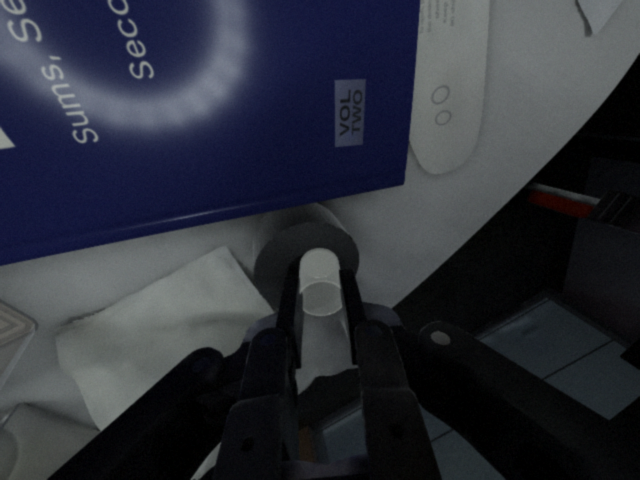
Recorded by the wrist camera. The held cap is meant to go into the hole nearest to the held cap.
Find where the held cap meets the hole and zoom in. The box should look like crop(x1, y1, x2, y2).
crop(280, 180, 410, 310)
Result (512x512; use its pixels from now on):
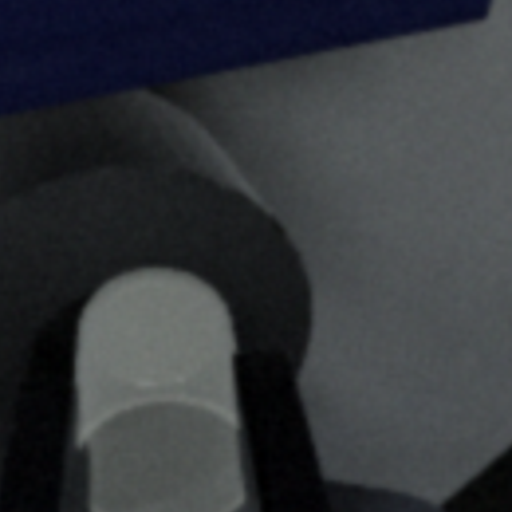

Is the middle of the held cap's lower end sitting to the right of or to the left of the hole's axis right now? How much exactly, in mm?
7 mm right

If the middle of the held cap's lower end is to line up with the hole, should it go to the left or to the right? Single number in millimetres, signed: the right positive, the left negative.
-7

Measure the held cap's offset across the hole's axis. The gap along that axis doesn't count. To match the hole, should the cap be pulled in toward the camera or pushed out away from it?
Pushed out

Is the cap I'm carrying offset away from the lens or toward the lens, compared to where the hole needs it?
It's offset toward the lens.

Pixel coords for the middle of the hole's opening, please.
(115, 361)

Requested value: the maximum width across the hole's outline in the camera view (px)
178

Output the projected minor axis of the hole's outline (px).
138

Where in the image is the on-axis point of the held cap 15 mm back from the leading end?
(159, 394)

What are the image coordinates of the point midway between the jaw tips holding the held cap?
(162, 433)

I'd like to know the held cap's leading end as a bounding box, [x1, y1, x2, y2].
[79, 265, 230, 387]

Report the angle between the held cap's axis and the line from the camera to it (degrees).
36.4

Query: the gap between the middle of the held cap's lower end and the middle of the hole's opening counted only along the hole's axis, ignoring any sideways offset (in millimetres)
5

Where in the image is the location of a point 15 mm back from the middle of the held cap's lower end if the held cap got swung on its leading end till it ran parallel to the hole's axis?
(182, 390)

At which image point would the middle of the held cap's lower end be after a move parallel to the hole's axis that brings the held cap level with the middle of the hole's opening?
(146, 309)
